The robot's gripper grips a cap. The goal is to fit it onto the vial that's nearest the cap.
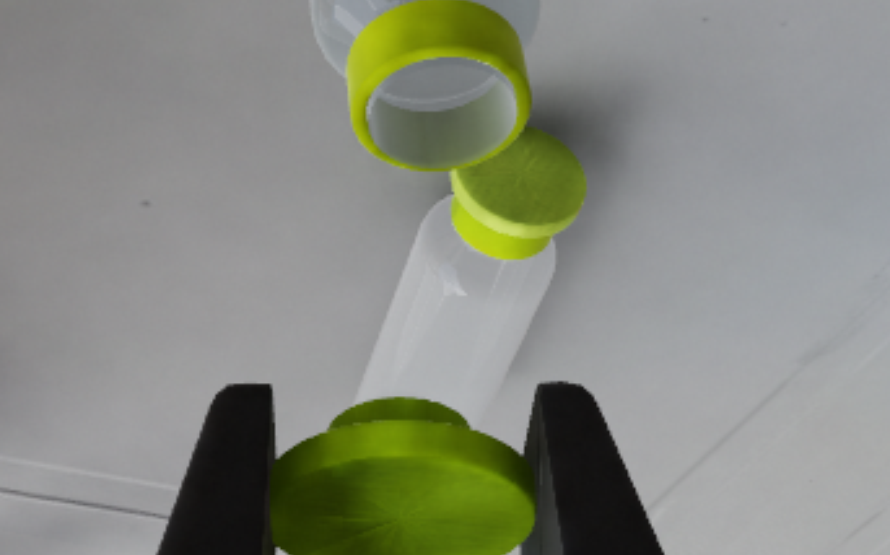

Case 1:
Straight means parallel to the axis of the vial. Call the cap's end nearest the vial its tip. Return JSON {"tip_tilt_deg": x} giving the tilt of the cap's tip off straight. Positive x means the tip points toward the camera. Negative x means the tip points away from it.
{"tip_tilt_deg": 4}

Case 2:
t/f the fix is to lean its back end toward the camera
true

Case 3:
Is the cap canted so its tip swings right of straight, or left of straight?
Right

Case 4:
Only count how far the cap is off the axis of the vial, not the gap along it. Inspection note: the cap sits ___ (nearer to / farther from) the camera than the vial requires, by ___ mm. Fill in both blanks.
Nearer to, 1 mm

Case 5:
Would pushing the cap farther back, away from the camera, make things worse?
No
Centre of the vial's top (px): (442, 114)
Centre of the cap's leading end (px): (399, 431)
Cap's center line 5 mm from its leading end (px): (400, 501)
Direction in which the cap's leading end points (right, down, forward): [-0.05, -0.78, 0.62]
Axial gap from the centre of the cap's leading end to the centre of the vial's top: 29 mm
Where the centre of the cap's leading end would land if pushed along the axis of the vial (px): (363, 118)
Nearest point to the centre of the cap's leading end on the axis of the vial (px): (491, 424)
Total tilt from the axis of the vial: 7°
